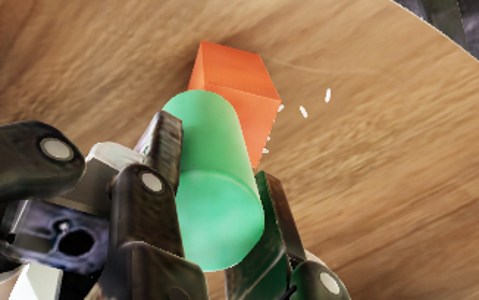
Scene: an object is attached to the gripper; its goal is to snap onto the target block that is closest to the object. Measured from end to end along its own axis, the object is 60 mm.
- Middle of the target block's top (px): x=231, y=126
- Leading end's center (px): x=198, y=126
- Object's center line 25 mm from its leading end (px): x=199, y=159
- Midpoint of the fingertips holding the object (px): x=202, y=168
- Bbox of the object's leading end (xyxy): [157, 88, 239, 162]
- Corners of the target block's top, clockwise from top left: x=204, y=80, x=282, y=100, x=256, y=169, x=183, y=150
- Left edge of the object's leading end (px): x=158, y=131
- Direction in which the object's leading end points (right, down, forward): [0.07, -0.37, 0.93]
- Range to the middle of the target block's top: 17.2 cm
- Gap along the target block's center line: 4.7 mm
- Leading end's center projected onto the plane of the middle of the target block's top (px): x=198, y=121
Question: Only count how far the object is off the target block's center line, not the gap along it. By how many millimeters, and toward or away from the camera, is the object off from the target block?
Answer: 3.3 mm toward the camera.
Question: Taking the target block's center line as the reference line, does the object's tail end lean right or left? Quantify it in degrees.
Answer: 0°
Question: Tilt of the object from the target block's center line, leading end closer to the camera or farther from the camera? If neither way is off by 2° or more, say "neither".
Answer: neither
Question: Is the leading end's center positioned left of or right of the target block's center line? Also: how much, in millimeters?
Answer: 11.8 mm left
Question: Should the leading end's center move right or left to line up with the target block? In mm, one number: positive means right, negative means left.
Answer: +11.8
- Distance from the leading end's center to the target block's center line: 12.3 mm
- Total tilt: 1°
